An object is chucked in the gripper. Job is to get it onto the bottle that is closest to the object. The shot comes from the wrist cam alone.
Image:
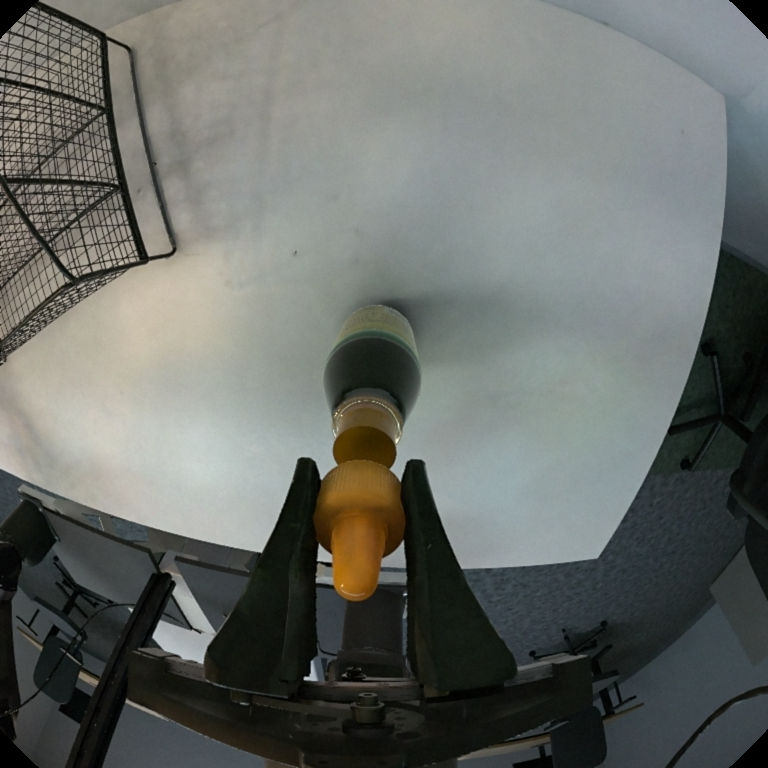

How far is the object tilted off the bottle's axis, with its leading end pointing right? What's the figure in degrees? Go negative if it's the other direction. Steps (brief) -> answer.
Leading end at (361, 497)
30 mm back along its center line: (357, 552)
If it were straight, that would be at (355, 563)
The difference has a component of 1.2 px right
At about 3.45 px/mm, that's 1.2 / 3.45 = 0.3 mm
Its tail end leans asin(0.3 / 30) = 1° that way, so its leading end points left
Answer: -1
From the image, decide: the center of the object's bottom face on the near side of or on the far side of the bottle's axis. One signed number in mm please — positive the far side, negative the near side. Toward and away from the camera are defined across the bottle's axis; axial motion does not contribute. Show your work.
Leading end at (361, 497), bottle at (364, 453)
Gap along the axis ≈ 18.7 mm
Pushed straight on, it lands at (364, 465)
Its miss has a component of 12.3 px to the far side
Scale that way ≈ 2.01 px/mm
Offset = 12.3 / 2.01 = 6.1 mm
Answer: 6.1
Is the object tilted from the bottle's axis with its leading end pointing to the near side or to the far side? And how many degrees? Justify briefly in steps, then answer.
If it were straight, the object would be seen about 43° from end-on
It's seen about 33° from end-on
Its tail end leans 43 - 33 = 10° to the near side, so its leading end points to the far side
Answer: Far side, 10°
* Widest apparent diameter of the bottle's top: 65 px
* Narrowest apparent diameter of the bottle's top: 52 px
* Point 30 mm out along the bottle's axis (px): (358, 506)
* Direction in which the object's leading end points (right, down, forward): [-0.02, -0.26, 0.97]
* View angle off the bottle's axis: 36°
